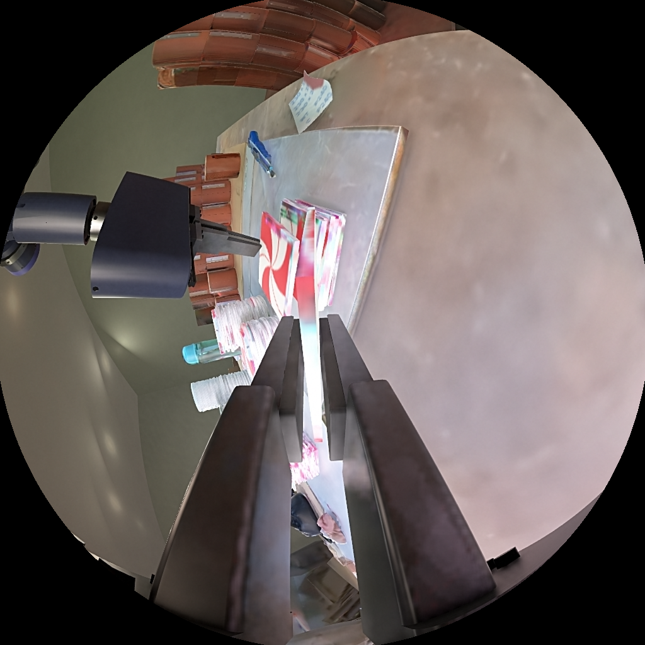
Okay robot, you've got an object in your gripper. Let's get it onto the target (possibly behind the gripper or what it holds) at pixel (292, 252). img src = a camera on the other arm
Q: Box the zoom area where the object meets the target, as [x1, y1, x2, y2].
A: [180, 150, 420, 390]
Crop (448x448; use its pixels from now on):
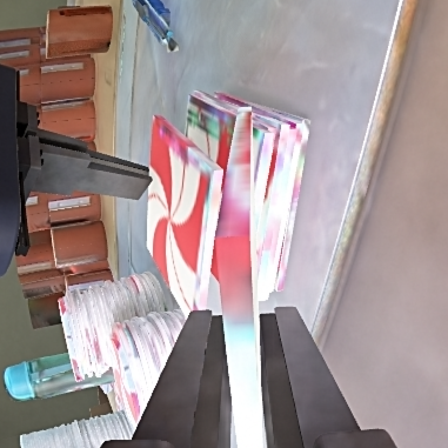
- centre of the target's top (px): (210, 191)
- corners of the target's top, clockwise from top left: (188, 93), (265, 132), (237, 308), (177, 229)
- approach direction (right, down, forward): [0.86, -0.21, 0.47]
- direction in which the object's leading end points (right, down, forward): [0.86, -0.20, 0.47]
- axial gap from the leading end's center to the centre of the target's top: 0.018 m
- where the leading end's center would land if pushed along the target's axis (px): (206, 213)

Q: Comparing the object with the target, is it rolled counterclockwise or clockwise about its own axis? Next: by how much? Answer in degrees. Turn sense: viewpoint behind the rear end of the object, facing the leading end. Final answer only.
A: 2.4 degrees clockwise

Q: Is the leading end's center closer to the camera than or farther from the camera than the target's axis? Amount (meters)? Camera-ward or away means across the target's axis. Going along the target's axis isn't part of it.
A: 0.008 m farther

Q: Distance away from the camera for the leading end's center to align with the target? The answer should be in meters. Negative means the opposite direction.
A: -0.008
